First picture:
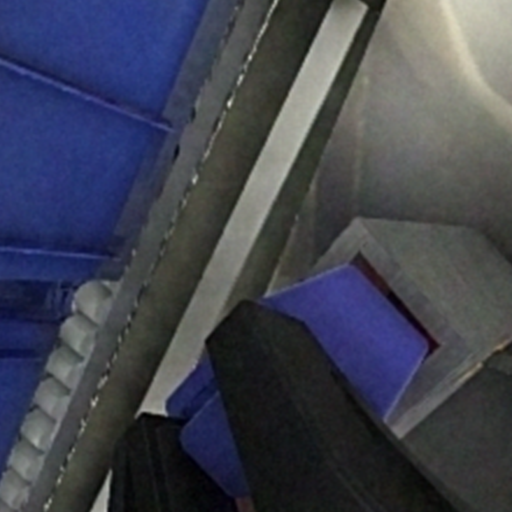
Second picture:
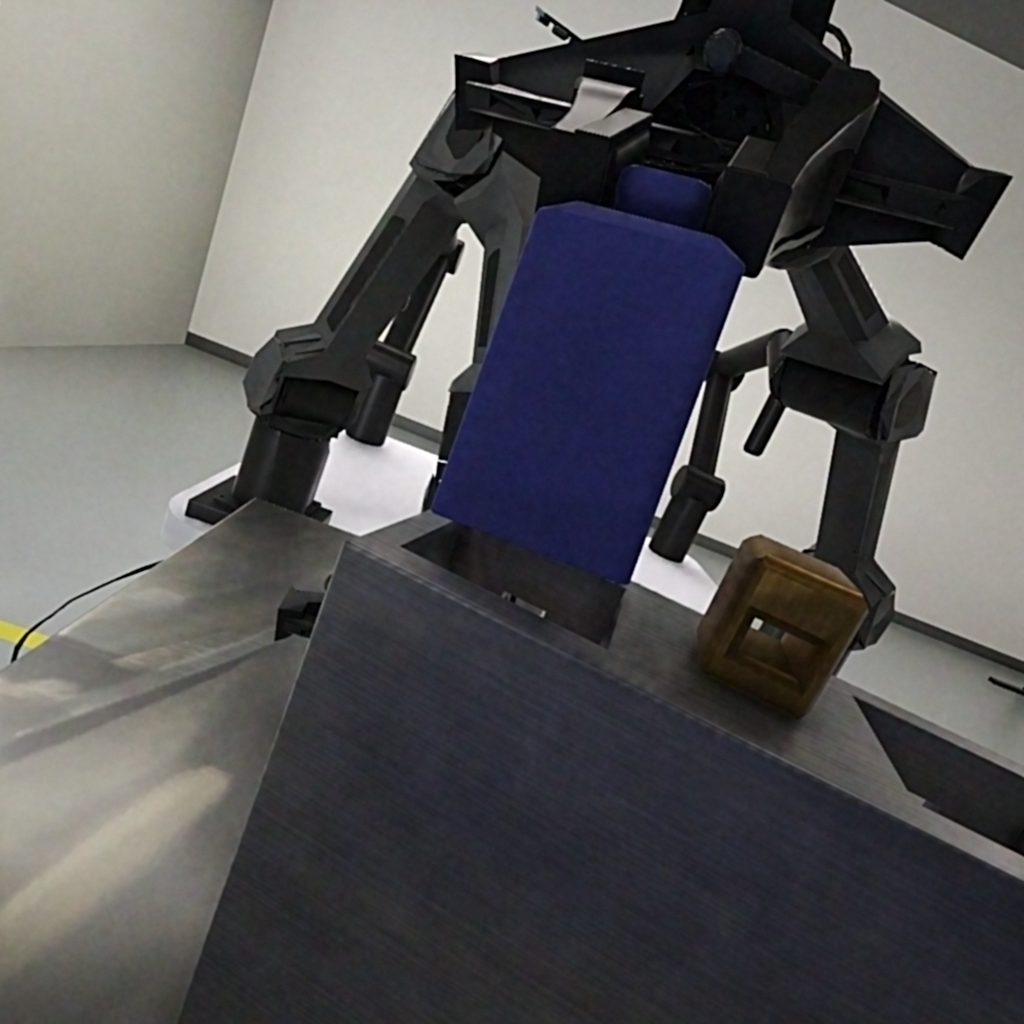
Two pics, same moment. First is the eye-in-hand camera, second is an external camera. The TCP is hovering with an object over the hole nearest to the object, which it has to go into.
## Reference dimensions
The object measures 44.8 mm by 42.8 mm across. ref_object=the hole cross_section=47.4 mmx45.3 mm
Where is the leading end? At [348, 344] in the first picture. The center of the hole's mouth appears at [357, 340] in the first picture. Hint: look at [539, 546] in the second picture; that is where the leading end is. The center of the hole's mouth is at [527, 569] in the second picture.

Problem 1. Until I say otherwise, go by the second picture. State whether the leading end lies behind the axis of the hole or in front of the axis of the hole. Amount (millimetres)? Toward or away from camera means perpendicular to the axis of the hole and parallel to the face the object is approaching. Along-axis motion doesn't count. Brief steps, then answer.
The second picture: leading end at [539, 546], hole at [527, 569]
The first picture: leading end at [348, 344], hole at [357, 340]
Let g be the gap along the axis, d the offset away from the second picture's camera, and s the offset to the right in the second picture
s ≈ 0.4 mm
In the second picture it looks 6.2 mm out along the axis: 0.95 g + 0.31 d = 6.2
In the first picture it looks 0.5 mm across the axis (down is positive): 0.85 d + 0.52 s = 0.5
Solving: g = 6.4 mm, d = 0.3 mm
Answer: 0.3 mm behind

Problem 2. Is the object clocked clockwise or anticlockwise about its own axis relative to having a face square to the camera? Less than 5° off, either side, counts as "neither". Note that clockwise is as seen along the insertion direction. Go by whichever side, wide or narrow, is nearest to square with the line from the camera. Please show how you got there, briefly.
Across its leading end, its midline runs from [453, 514] to [630, 580]
Square to the camera, that would run from [450, 513] to [629, 579]
So it's rolled about 8° clockwise
Answer: clockwise

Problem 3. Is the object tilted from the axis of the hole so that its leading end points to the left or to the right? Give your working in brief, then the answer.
Leading end at [539, 546]
50 mm back along its center line: [612, 345]
If it were straight, that would be at [627, 342]
The difference has a component of 13.3 px to the left
At about 4.45 px/mm, that's 13.3 / 4.45 = 3.0 mm
Its tail end leans asin(3.0 / 50) = 3° that way, so its leading end points to the right
Answer: right

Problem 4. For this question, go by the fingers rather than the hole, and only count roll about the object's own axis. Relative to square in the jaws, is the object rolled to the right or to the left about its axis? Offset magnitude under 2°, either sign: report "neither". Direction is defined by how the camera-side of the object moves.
neither

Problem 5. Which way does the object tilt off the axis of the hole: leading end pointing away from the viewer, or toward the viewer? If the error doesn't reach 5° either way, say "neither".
toward

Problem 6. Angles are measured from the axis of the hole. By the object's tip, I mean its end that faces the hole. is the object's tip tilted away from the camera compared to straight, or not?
no
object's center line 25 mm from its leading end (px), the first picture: [325, 364]
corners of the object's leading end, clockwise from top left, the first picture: [348, 259], [433, 346], [348, 424], [269, 342]
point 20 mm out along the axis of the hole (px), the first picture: [329, 349]
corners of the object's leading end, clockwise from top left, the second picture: [424, 510], [475, 516], [631, 575], [628, 587]
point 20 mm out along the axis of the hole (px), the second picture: [559, 493]
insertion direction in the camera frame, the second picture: [-0.37, 0.90, 0.24]
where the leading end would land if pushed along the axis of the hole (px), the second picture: [528, 570]
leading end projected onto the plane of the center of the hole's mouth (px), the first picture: [357, 341]

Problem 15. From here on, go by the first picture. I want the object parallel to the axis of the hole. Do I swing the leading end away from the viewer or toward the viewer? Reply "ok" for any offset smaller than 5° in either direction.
toward

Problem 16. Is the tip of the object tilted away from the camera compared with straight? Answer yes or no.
yes
